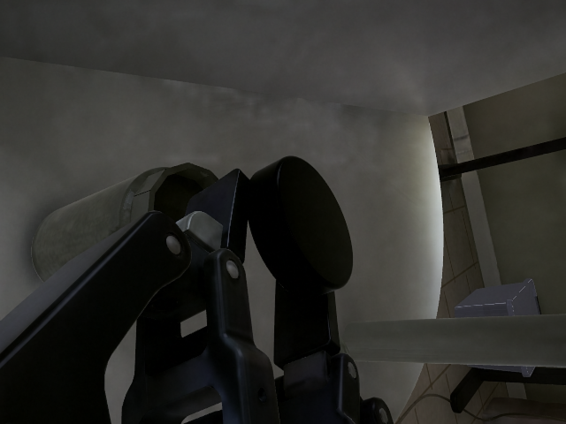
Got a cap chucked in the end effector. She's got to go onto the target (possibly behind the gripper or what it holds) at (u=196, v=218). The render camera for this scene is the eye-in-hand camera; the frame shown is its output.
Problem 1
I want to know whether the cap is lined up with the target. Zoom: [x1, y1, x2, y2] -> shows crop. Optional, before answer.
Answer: [110, 100, 380, 370]
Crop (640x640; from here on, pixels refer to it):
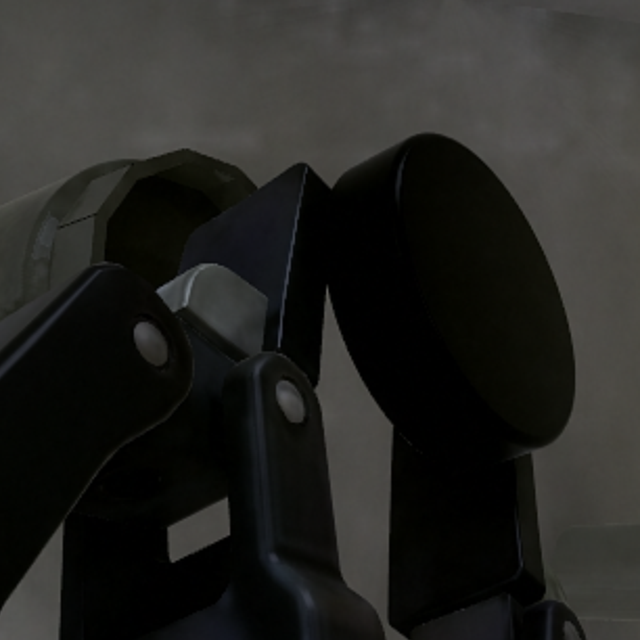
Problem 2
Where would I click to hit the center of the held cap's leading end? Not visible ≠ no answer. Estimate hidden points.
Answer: x=423, y=314
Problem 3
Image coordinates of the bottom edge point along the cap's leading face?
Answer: x=485, y=467
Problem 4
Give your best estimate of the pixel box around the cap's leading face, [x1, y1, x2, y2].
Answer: [320, 165, 510, 472]
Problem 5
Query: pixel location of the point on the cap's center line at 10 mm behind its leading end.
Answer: x=484, y=288
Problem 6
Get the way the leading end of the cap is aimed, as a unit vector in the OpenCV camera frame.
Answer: [-0.81, 0.37, 0.46]
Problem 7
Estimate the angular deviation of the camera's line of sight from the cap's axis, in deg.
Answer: 62°
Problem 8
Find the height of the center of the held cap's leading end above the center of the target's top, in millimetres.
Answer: 27.8 mm
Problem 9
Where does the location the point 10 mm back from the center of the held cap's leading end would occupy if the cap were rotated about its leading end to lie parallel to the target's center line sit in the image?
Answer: x=480, y=302
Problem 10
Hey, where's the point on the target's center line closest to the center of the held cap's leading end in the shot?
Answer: x=341, y=244
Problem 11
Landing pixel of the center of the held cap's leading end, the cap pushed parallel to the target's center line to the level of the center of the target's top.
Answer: x=288, y=341
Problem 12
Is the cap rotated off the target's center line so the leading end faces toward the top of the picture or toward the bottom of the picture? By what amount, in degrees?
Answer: Down, 10°
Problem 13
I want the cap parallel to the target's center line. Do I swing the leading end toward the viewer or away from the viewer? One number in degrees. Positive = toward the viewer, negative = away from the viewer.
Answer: -12
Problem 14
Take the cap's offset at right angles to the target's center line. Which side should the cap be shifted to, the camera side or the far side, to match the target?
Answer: The camera side, 13.3 mm.
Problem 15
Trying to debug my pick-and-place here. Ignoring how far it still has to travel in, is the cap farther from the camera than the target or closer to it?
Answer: Farther
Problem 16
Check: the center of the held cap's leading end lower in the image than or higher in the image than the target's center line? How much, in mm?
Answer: Lower, 11.6 mm
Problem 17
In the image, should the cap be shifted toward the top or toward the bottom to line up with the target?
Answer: Toward the top
